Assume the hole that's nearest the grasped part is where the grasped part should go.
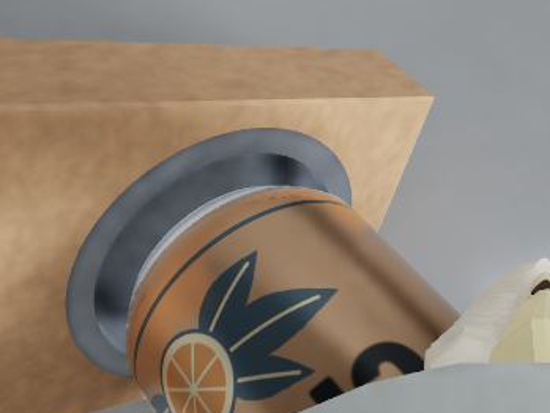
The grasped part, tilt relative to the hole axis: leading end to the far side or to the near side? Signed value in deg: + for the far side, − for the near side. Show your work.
Leading end at (229, 273)
30 mm back along its center line: (296, 356)
If it were straight, that would be at (293, 357)
The difference has a component of 1.1 px to the far side
At about 2.24 px/mm, that's 1.1 / 2.24 = 0.5 mm
Its back end leans asin(0.5 / 30) = 1° that way, so its leading end points to the near side
Final answer: -1
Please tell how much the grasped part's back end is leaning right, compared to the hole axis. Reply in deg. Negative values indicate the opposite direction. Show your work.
Leading end at (229, 273)
30 mm back along its center line: (296, 356)
If it were straight, that would be at (293, 357)
The difference has a component of 3.2 px right
At about 4.46 px/mm, that's 3.2 / 4.46 = 0.7 mm
Its back end leans asin(0.7 / 30) = 1° that way, so its leading end points left
Final answer: 1
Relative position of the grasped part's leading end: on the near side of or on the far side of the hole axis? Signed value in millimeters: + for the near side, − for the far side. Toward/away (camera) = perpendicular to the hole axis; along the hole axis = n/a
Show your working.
Leading end at (229, 273), hole at (221, 266)
Gap along the axis ≈ 6.6 mm
Pushed straight in, it lands at (216, 257)
Its miss has a component of 10.4 px to the near side
Scale that way ≈ 2.53 px/mm
Offset = 10.4 / 2.53 = 4.1 mm
Final answer: 4.1
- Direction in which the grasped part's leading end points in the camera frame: [-0.57, -0.64, 0.52]
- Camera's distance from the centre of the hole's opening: 19.8 cm
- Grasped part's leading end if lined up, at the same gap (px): (234, 282)
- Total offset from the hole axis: 4.1 mm
